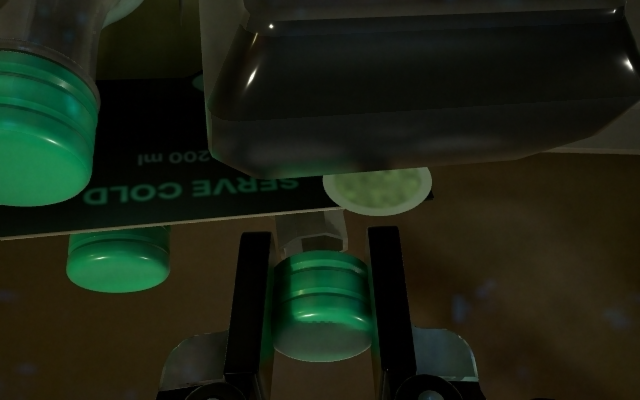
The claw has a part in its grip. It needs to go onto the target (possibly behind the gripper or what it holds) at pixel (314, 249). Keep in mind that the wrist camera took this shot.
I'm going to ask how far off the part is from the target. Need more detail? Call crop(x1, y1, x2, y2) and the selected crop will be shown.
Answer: crop(200, 120, 450, 370)
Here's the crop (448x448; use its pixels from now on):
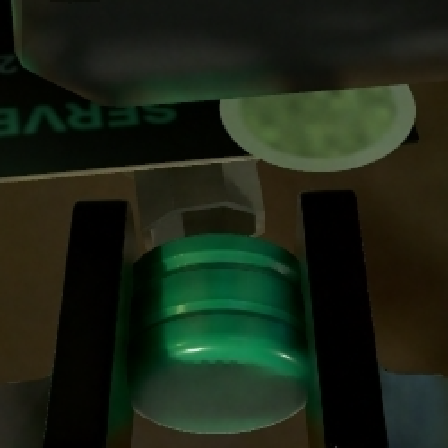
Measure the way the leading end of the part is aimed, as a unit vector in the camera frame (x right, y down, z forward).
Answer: [-0.02, -0.75, 0.66]
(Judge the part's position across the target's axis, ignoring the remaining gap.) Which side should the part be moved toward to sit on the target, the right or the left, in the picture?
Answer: left
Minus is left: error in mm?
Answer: 0.6 mm
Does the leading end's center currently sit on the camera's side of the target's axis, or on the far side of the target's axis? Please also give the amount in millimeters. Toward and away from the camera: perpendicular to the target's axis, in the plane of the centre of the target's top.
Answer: Camera's side, 9.4 mm
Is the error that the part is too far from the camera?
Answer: No
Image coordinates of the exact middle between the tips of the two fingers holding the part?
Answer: (216, 243)
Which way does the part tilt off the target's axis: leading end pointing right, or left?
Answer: Right
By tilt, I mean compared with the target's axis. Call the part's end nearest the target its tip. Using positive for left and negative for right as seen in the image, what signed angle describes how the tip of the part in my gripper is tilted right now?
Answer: -6.2°
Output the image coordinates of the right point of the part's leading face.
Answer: (308, 279)
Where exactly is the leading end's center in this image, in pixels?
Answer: (216, 284)
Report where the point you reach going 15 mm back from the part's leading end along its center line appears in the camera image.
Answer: (219, 384)
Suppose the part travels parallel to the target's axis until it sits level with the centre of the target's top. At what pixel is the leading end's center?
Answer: (204, 205)
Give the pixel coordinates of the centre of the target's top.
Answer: (204, 231)
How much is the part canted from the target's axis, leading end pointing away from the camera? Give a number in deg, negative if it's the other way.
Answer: 12.6
